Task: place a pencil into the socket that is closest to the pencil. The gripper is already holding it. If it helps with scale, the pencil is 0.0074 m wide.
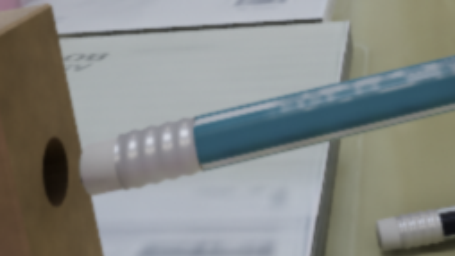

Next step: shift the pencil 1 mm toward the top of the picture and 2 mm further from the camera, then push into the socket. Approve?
Not yet. Swing the pencil's tail end 5° further from the camera, pivoting on its leading end. Then make that move, and push it straight in.
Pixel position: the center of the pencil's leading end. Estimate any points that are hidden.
[86, 170]
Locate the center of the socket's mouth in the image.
[56, 171]
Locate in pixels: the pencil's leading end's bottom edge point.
[89, 197]
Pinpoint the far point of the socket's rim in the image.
[68, 168]
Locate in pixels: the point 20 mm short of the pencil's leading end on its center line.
[235, 135]
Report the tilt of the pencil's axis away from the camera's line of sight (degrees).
68
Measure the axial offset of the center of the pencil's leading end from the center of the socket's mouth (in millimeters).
5
